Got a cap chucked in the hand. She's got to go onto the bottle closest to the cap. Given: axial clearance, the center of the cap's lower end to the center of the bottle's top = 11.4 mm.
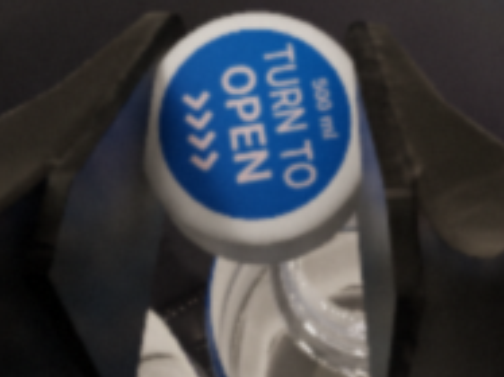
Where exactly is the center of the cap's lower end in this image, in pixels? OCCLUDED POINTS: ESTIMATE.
x=261, y=149

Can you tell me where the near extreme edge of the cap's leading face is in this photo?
x=274, y=264

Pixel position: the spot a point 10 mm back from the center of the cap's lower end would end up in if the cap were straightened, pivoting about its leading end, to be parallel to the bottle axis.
x=254, y=124

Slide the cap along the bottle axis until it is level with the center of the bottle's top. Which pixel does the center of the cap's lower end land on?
x=268, y=174

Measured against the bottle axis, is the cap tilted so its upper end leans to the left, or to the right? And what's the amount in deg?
1.5° right

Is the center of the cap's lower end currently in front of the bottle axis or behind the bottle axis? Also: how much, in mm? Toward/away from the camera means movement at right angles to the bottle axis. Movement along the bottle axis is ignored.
10.9 mm behind

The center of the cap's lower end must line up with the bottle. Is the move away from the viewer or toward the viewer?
Toward

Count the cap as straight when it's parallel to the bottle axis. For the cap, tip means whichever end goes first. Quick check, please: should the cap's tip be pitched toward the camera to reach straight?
Yes

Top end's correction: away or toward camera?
away
